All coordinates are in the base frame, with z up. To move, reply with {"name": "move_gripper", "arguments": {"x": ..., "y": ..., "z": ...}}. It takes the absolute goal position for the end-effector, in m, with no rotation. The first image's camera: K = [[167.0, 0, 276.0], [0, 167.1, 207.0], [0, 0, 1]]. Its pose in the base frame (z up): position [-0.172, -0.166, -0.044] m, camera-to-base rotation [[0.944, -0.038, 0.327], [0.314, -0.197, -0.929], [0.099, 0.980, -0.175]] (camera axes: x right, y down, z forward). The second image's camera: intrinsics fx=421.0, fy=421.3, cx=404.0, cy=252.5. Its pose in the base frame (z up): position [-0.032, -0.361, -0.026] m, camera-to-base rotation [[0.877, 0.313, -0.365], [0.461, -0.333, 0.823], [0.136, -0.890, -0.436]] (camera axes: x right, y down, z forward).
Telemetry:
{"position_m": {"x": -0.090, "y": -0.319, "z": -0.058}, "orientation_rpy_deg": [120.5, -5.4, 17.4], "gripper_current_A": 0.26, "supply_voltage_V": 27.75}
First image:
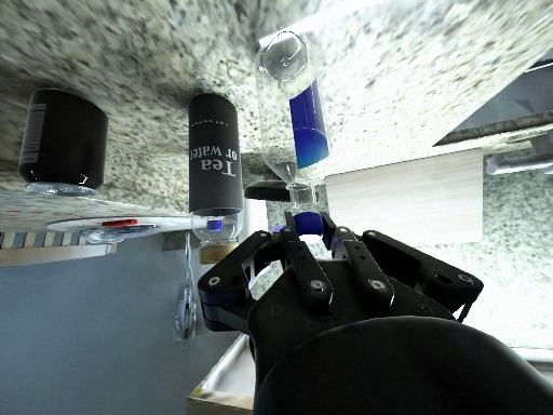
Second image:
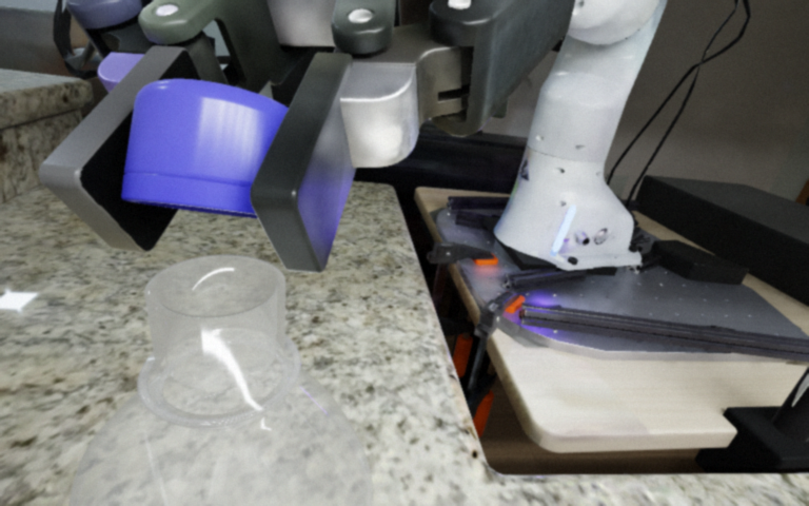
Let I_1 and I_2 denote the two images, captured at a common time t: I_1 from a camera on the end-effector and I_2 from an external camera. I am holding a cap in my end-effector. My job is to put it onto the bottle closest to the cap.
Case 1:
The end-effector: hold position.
{"name": "move_gripper", "arguments": {"x": -0.090, "y": -0.319, "z": -0.058}}
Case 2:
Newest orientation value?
[120.5, -5.4, 17.4]
